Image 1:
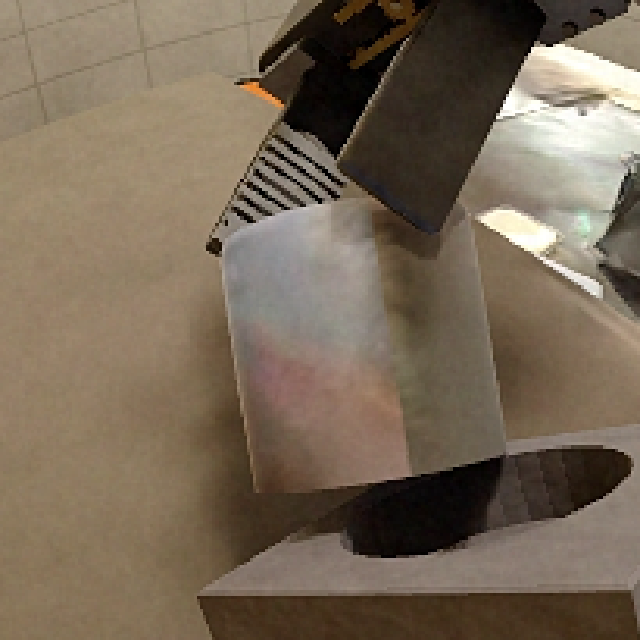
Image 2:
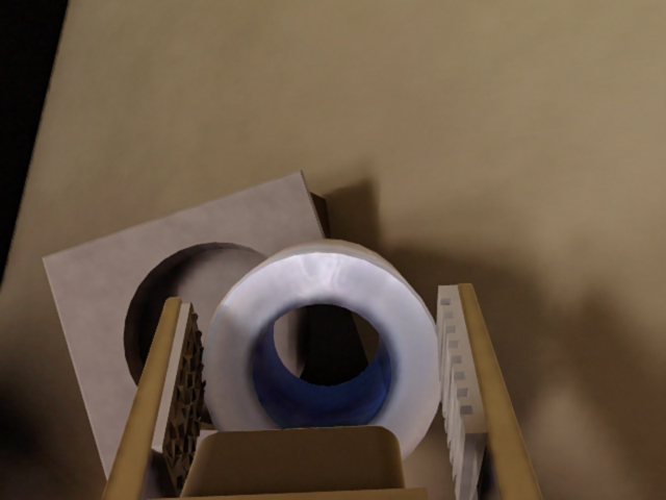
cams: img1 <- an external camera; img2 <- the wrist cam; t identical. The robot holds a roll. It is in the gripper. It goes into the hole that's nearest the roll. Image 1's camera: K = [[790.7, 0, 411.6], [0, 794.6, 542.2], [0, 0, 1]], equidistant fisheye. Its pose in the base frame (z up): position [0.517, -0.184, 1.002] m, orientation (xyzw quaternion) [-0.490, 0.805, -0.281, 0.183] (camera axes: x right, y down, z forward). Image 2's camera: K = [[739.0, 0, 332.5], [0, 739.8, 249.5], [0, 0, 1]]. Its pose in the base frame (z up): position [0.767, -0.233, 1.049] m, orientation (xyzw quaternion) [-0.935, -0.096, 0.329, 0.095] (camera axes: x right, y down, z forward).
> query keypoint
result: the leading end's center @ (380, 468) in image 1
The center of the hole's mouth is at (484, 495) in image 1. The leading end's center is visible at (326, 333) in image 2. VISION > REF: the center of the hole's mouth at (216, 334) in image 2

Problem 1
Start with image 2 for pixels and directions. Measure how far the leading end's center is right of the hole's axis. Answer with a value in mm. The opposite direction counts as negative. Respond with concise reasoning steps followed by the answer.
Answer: Leading end at (326, 333), hole at (216, 334)
Gap along the axis ≈ 5.2 mm
Pushed straight in, it lands at (326, 333)
Its miss has a component of 110.6 px right
Scale that way ≈ 3.3 px/mm
Offset = 110.6 / 3.3 = 33.5 mm
So: 33.5

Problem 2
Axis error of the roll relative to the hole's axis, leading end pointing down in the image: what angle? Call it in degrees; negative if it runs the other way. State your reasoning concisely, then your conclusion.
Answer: Leading end at (326, 333)
50 mm back along its center line: (322, 369)
If it were straight, that would be at (319, 331)
The difference has a component of 38.8 px down in the image
At about 4.44 px/mm, that's 38.8 / 4.44 = 8.7 mm
Its back end leans asin(8.7 / 50) = 10° that way, so its leading end points up in the image
So: -10

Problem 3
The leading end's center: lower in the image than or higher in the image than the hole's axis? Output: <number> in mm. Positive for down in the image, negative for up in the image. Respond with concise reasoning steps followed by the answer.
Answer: Leading end at (326, 333), hole at (216, 334)
Gap along the axis ≈ 5.2 mm
Pushed straight in, it lands at (326, 333)
Its miss has a component of 1.0 px up in the image
Scale that way ≈ 3.33 px/mm
Offset = 1.0 / 3.33 = 0.3 mm
So: -0.3

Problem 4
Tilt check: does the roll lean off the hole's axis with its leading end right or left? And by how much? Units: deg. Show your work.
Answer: Leading end at (326, 333)
50 mm back along its center line: (322, 369)
If it were straight, that would be at (319, 331)
The difference has a component of 3.0 px right
At about 4.39 px/mm, that's 3.0 / 4.39 = 0.7 mm
Its back end leans asin(0.7 / 50) = 1° that way, so its leading end points left
So: Left, 1 degree
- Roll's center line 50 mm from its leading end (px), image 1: (346, 245)
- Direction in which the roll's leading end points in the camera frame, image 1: [0.15, 0.97, 0.18]
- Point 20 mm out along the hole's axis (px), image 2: (203, 334)
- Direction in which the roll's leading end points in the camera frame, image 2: [0.01, -0.05, 1.00]
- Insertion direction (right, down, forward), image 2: [0.02, 0.12, 0.99]
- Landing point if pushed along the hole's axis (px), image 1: (387, 490)
